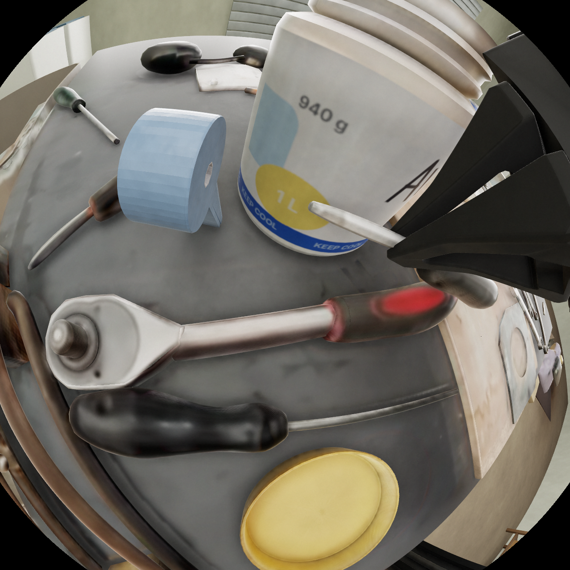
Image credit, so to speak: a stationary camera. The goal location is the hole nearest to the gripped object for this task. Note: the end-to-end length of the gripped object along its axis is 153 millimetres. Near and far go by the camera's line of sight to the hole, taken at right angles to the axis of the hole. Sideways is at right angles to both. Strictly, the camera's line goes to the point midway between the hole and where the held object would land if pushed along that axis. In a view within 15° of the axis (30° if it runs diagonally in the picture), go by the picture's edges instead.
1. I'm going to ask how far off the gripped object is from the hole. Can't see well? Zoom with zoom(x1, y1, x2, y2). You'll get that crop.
zoom(160, 60, 420, 320)
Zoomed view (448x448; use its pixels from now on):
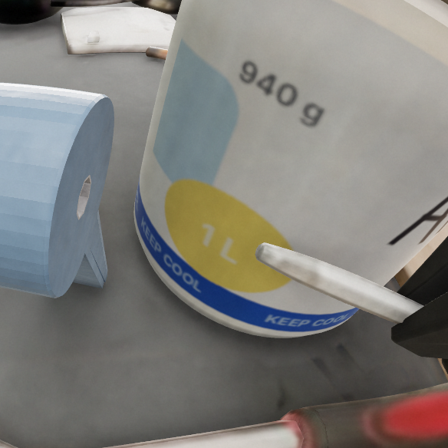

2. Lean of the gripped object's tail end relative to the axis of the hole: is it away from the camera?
Yes

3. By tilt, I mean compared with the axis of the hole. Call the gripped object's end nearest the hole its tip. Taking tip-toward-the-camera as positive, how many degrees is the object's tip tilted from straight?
8 degrees

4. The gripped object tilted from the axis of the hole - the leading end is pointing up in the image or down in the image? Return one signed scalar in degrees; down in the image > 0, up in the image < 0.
-4

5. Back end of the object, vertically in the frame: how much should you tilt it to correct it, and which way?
4°, up

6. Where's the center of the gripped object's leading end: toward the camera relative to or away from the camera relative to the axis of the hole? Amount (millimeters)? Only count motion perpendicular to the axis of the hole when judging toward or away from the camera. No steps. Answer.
1.2 mm away

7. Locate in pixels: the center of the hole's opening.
[84, 197]

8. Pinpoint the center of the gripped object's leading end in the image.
[258, 250]

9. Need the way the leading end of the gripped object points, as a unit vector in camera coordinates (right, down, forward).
[-0.91, -0.22, -0.36]

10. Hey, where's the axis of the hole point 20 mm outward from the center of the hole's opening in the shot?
[188, 220]

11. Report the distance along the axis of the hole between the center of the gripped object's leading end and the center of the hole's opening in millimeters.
34.6 mm

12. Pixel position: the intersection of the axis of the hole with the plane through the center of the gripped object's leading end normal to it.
[262, 242]

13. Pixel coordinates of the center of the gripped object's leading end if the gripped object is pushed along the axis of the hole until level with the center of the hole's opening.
[83, 206]

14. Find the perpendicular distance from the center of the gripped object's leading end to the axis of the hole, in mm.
2.1
